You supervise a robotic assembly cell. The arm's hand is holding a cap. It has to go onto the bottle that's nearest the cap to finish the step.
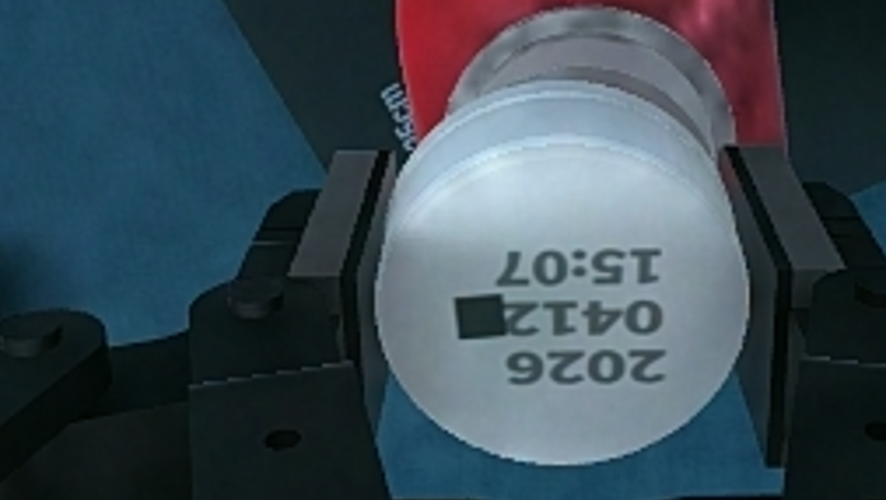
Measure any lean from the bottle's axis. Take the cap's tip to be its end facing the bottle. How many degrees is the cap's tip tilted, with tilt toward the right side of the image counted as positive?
-6°

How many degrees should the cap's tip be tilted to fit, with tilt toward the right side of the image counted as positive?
6°

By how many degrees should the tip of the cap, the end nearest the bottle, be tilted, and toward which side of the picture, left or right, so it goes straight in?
6° to the right

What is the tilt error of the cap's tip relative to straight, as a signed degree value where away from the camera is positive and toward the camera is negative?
-3°

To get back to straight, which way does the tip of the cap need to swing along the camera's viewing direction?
Away from the camera

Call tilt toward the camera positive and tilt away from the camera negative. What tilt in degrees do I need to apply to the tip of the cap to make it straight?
-3°

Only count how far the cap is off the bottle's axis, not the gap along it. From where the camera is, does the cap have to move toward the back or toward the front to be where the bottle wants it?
front

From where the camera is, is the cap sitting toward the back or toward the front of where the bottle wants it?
back

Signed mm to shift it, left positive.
-2.1 mm
